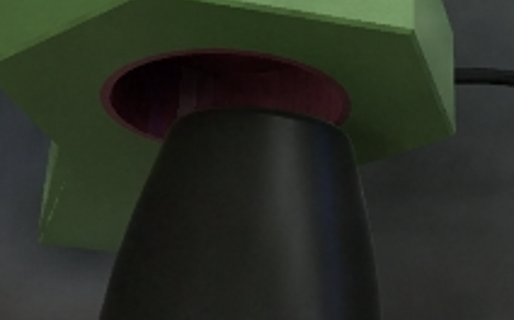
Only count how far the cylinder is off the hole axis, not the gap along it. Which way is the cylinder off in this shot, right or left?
It's off to the right.
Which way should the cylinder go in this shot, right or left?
It should go left.
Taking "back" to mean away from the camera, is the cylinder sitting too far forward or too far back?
too far forward
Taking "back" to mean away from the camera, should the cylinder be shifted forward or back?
back
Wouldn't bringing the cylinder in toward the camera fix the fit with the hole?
No
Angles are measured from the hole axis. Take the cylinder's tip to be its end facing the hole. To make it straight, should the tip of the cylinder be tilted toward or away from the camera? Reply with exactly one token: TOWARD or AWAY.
AWAY
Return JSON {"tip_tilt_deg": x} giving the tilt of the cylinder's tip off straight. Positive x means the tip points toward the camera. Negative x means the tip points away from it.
{"tip_tilt_deg": 9.1}
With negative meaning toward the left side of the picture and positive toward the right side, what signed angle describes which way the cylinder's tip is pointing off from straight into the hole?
+2.4°
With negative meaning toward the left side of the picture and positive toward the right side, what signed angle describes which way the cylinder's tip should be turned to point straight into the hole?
-2.4°
